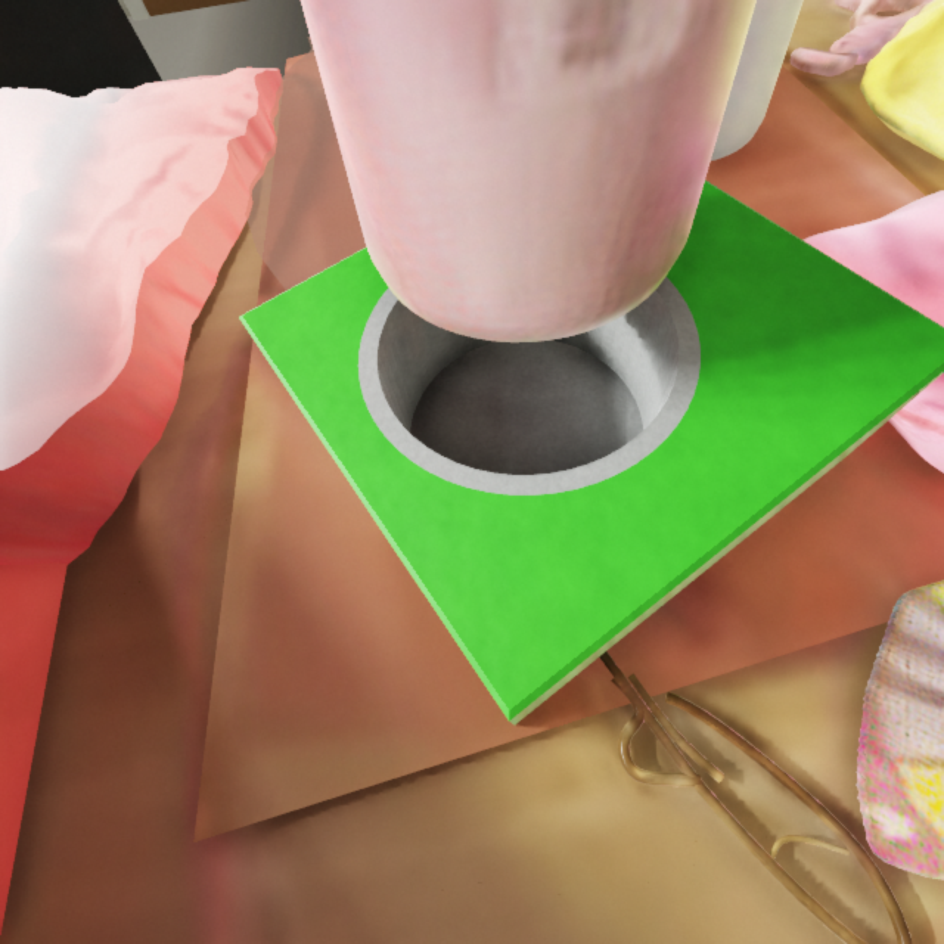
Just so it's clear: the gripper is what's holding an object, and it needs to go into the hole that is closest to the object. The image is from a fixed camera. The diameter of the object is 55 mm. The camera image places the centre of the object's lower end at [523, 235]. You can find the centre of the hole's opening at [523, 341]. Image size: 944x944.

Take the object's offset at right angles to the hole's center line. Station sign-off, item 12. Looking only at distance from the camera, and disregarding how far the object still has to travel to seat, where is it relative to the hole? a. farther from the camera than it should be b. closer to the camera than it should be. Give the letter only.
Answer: a
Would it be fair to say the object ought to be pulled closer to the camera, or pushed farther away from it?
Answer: pulled
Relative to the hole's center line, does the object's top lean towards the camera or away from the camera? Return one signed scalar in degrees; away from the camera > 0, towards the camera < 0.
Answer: 1
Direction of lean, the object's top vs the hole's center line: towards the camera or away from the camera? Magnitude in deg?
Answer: 1 deg away
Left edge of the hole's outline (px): [378, 345]
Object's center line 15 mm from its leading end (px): [523, 150]
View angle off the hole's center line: 41 deg
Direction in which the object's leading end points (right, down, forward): [0.08, 0.47, 0.88]
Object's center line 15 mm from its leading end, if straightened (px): [522, 152]
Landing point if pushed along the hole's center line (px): [523, 289]
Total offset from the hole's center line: 1.34 cm
